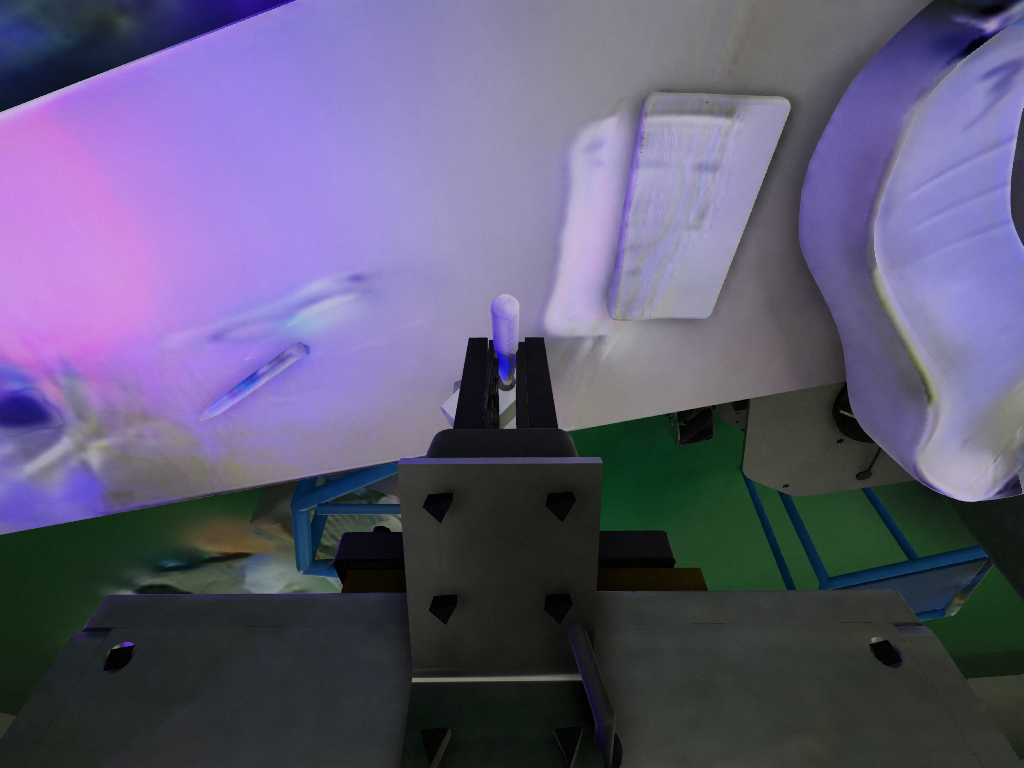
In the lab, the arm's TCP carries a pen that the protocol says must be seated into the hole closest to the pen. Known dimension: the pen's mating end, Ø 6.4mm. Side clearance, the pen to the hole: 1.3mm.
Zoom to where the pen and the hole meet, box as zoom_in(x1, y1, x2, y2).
zoom_in(440, 330, 540, 430)
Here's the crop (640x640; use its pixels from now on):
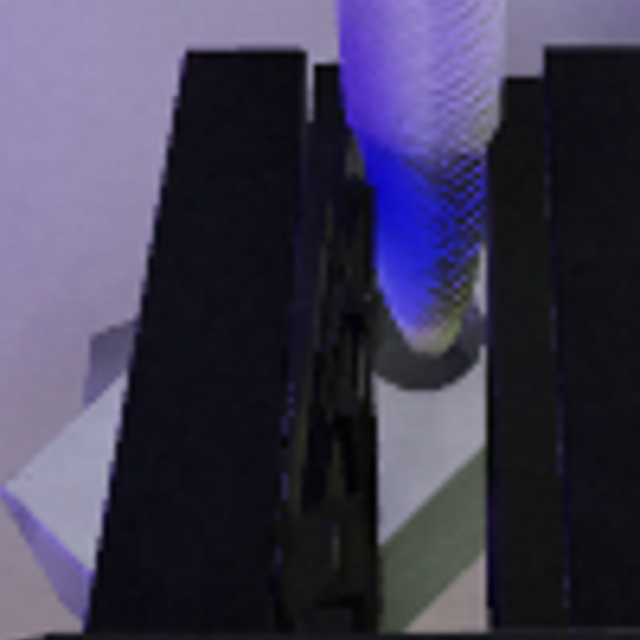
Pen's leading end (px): (429, 333)
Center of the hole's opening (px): (421, 331)
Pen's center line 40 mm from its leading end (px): (424, 59)
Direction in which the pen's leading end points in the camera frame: [0.00, 0.34, 0.94]
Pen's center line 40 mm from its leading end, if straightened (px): (437, 108)
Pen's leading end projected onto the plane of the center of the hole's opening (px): (426, 429)
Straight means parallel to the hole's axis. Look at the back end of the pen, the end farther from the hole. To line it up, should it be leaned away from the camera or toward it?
Toward it
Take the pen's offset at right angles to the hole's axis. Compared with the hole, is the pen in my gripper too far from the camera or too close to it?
It's too close to the camera.
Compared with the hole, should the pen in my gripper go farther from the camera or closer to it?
It should go farther from the camera.
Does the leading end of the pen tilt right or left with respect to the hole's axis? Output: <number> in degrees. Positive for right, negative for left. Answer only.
1
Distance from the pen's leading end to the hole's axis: 7.2 mm
